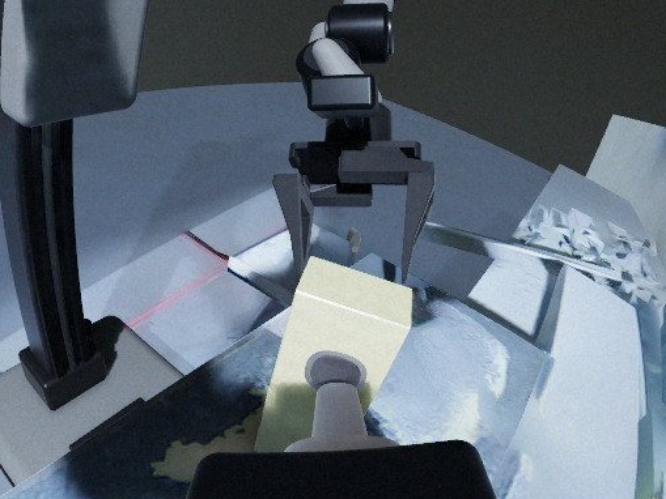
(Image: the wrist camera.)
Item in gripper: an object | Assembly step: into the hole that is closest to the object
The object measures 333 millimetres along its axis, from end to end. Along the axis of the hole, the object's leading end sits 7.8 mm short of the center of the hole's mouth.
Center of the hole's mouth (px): (335, 374)
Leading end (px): (336, 392)
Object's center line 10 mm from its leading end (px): (337, 414)
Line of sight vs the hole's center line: 45 degrees
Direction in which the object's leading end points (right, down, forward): [-0.04, -0.71, 0.71]
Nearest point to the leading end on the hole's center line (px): (332, 387)
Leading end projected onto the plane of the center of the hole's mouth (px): (339, 379)

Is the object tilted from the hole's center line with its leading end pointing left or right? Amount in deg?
14 degrees left

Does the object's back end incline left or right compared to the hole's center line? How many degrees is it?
14 degrees right

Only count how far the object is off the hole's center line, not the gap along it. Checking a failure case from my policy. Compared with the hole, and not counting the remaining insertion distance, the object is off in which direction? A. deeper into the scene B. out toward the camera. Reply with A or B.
A

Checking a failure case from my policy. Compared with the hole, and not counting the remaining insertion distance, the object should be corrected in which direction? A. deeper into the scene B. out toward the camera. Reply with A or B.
B

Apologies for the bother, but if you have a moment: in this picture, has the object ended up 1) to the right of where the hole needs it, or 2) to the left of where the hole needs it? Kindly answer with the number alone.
1

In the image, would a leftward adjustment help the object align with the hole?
Yes

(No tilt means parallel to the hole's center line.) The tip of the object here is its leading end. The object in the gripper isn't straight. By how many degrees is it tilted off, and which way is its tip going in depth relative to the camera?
12°, tip toward the camera

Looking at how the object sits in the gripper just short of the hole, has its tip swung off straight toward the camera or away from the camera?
Its tip has swung 12° toward the camera.
